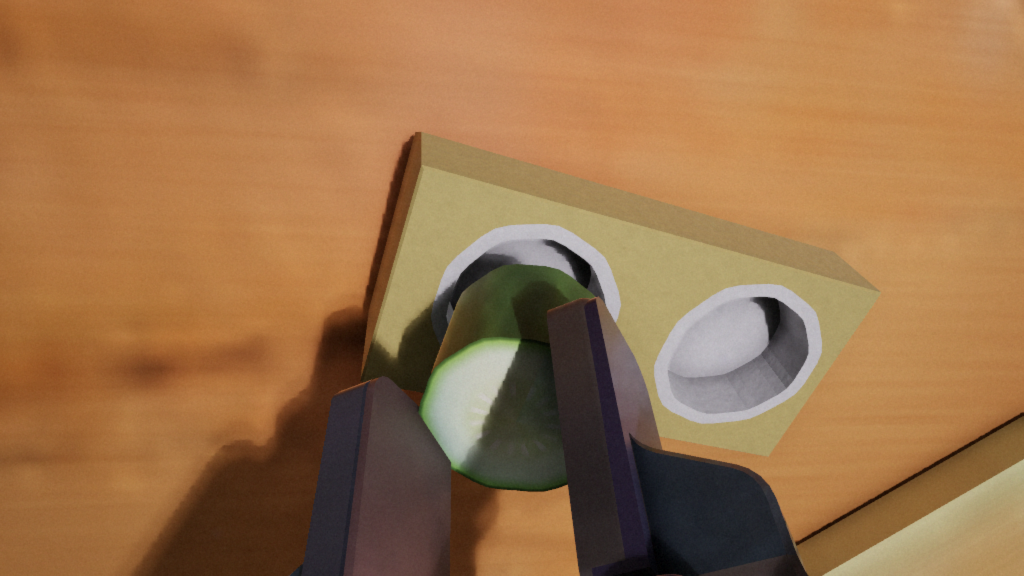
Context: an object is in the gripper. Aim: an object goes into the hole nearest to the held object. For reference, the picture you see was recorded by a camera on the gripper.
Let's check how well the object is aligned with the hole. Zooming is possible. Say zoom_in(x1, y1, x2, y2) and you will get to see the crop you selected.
zoom_in(390, 170, 700, 480)
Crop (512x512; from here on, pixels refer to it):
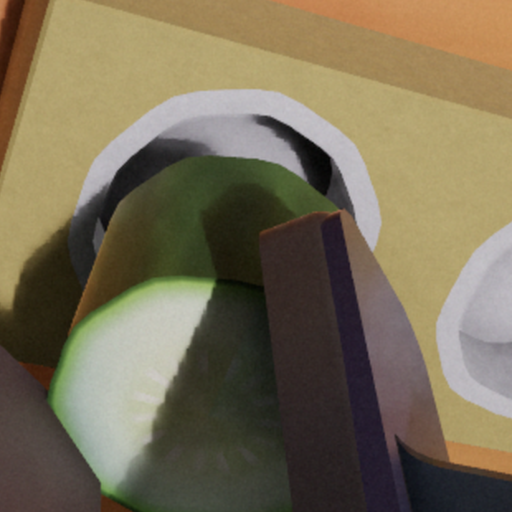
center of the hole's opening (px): (225, 232)
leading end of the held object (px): (230, 279)
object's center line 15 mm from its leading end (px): (216, 363)
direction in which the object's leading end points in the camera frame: [0.12, -0.49, 0.87]
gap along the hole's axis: 13.6 mm
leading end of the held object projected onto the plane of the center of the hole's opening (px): (214, 215)
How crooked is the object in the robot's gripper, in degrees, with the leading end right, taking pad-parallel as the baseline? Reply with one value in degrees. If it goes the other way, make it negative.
2
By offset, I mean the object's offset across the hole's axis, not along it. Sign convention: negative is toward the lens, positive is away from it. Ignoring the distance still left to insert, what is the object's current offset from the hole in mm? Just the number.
-2.8
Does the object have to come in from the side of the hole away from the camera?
No
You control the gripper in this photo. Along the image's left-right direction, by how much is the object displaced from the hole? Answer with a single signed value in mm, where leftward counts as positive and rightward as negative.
+0.7 mm
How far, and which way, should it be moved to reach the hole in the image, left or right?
0.7 mm right
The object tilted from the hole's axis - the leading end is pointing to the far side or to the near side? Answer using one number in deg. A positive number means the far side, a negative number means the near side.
4
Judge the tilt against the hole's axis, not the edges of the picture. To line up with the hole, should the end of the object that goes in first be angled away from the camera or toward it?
toward
